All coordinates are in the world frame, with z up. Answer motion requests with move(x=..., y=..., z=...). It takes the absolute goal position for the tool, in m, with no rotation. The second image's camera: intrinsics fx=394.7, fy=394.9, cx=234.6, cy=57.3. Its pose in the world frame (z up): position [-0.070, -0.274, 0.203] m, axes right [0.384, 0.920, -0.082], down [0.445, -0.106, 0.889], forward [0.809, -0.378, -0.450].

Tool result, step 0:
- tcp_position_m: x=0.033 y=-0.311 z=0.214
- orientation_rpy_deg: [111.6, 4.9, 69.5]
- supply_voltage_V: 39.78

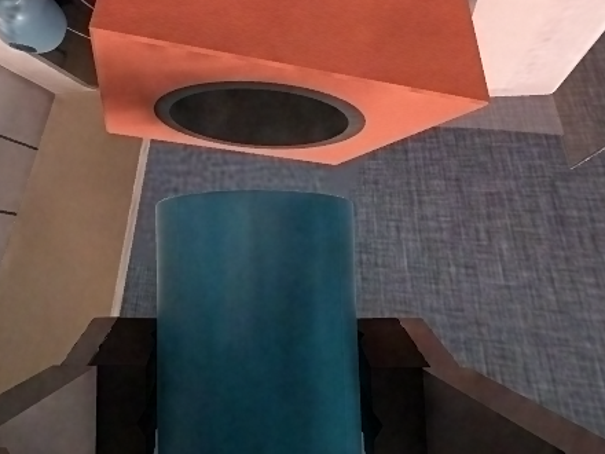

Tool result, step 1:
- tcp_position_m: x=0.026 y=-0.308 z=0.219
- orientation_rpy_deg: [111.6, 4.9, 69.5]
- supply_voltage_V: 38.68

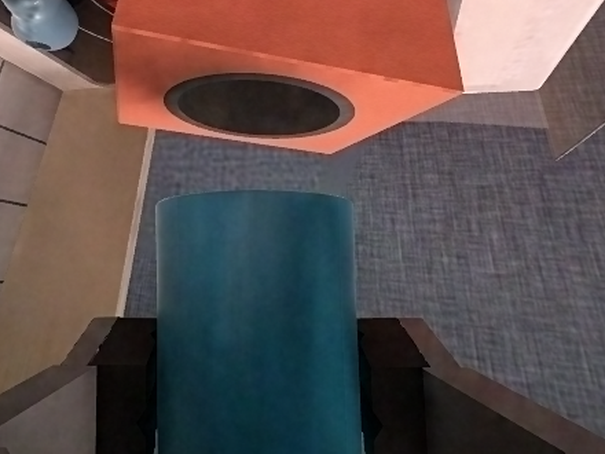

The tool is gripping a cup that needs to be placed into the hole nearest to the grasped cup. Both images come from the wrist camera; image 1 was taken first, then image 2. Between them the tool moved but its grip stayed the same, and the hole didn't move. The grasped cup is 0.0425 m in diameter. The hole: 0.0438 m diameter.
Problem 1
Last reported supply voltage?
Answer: 38.68 V

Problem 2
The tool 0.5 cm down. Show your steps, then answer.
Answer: Now at x=0.026 y=-0.308 z=0.219
Move by x=0.000 y=0.000 z=-0.005
x: 0.026 + 0.000 = 0.026
y: -0.308 + 0.000 = -0.308
z: 0.219 - 0.005 = 0.214
Final answer: move(x=0.026, y=-0.308, z=0.214)
